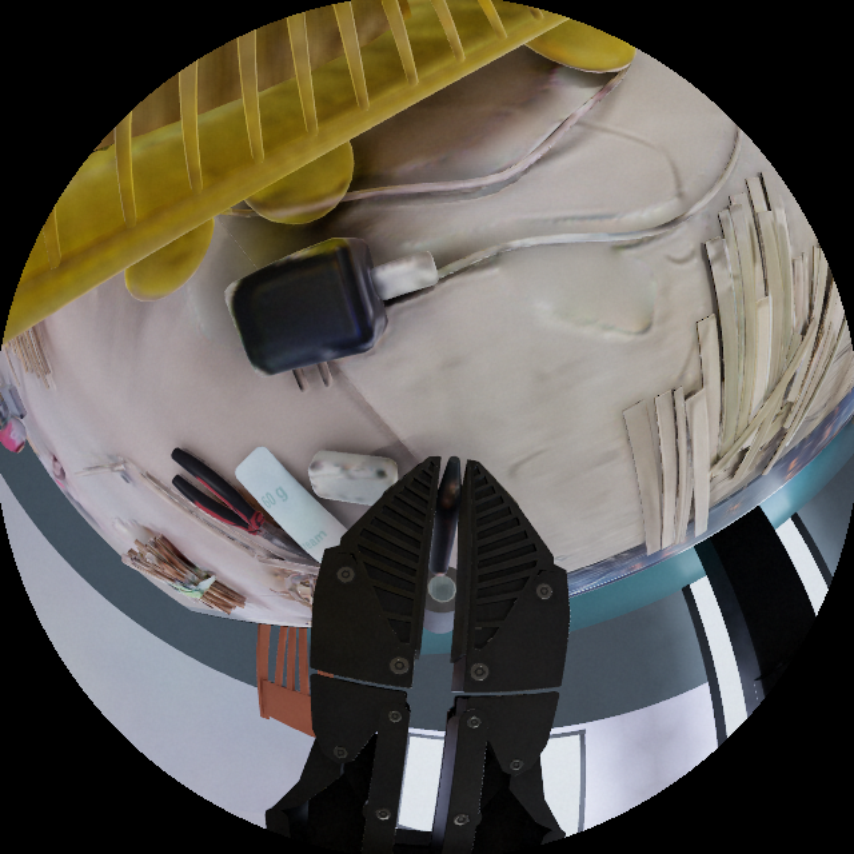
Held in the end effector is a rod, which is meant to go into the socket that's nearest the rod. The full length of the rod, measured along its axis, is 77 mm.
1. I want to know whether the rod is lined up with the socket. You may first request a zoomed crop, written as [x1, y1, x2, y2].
[370, 480, 510, 620]
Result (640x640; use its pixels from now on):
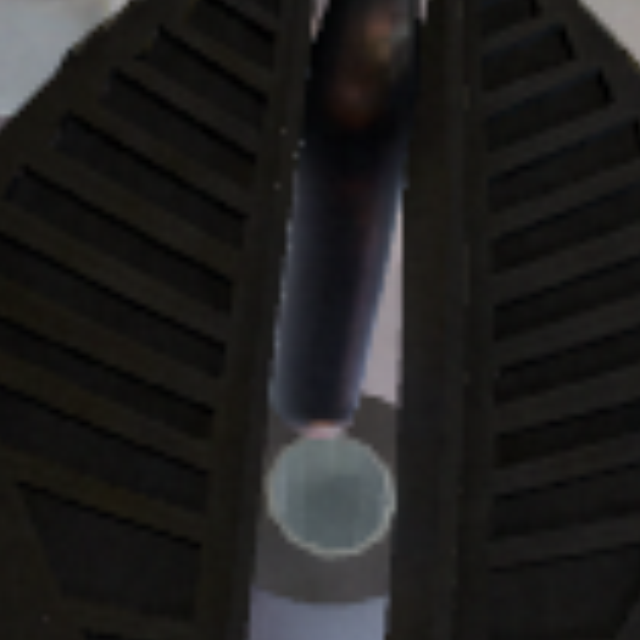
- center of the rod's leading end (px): (312, 401)
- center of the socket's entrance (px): (330, 493)
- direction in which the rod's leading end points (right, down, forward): [-0.05, 0.82, 0.56]
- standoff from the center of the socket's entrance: 22 mm
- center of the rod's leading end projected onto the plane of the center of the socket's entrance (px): (309, 478)

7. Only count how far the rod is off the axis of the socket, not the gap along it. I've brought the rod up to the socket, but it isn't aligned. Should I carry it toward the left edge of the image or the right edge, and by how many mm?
The right edge, 3 mm

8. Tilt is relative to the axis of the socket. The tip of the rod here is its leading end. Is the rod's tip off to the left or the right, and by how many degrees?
The left, 3.3°

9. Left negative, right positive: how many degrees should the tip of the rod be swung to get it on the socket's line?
3.3°

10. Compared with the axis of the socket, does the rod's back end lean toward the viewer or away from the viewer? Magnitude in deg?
away, 0.5°

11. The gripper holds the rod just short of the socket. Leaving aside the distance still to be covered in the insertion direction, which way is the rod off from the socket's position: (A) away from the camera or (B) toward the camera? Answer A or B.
A

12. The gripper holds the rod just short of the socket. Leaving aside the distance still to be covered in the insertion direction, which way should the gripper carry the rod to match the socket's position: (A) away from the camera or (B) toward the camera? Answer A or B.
B
